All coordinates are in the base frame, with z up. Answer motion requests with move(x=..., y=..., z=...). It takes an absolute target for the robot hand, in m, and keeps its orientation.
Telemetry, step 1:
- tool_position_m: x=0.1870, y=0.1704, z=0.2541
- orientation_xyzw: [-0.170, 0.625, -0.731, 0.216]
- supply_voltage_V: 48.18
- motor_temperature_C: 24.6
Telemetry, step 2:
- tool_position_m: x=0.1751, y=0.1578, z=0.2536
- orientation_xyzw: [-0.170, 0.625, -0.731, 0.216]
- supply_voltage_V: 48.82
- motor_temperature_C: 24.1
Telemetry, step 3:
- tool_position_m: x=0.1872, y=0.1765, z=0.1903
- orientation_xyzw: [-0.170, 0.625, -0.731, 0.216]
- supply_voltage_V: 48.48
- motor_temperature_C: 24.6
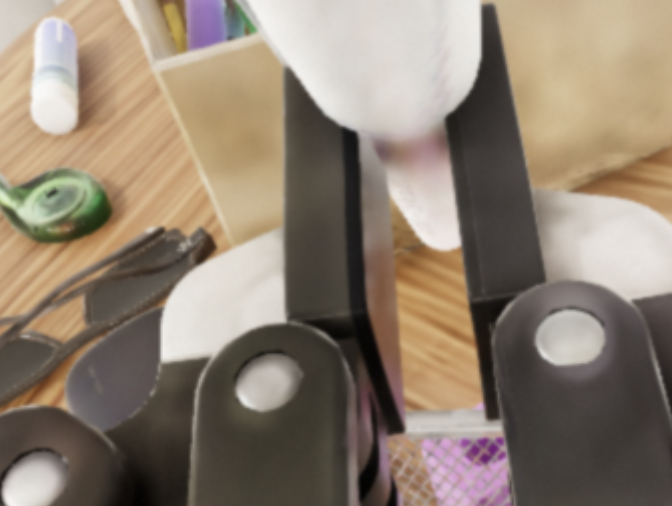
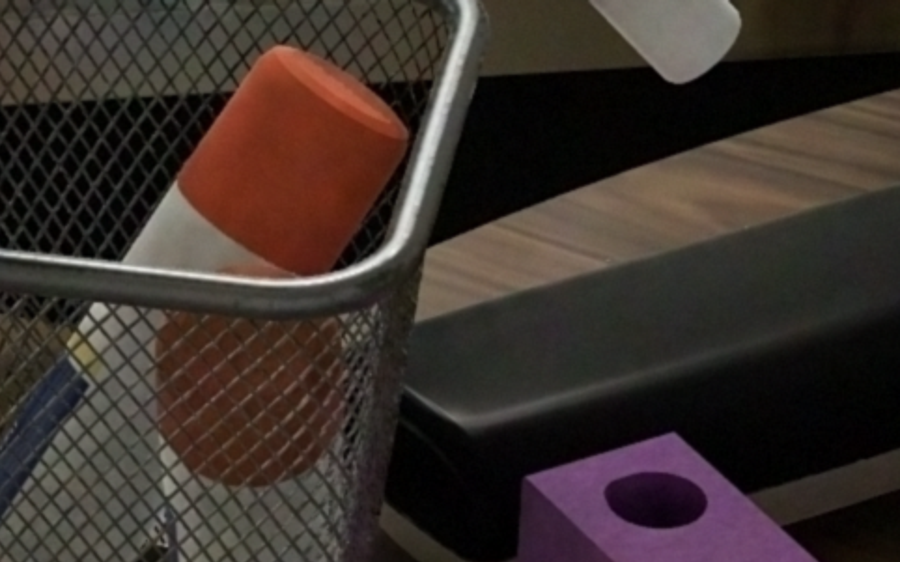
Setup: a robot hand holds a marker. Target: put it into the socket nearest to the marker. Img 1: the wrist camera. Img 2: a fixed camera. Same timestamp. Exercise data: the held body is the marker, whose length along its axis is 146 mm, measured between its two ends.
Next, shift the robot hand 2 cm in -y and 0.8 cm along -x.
move(x=0.1792, y=0.1565, z=0.1903)
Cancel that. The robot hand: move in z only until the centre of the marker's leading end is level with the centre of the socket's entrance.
move(x=0.1872, y=0.1765, z=0.1146)
